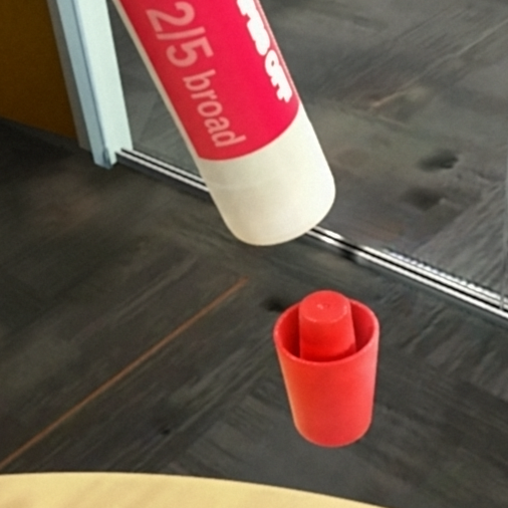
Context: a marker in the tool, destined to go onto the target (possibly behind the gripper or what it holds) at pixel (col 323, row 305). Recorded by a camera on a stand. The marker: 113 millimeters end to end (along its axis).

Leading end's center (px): (281, 205)
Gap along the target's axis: 25.5 mm
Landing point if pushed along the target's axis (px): (293, 329)

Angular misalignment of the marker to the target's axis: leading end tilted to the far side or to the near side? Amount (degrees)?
Far side, 7°

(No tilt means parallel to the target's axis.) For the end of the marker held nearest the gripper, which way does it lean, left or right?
left

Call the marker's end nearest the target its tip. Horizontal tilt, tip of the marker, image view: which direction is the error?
Right

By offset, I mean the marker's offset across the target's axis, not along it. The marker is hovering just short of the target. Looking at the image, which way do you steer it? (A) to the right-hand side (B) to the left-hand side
A

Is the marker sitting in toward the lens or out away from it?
in
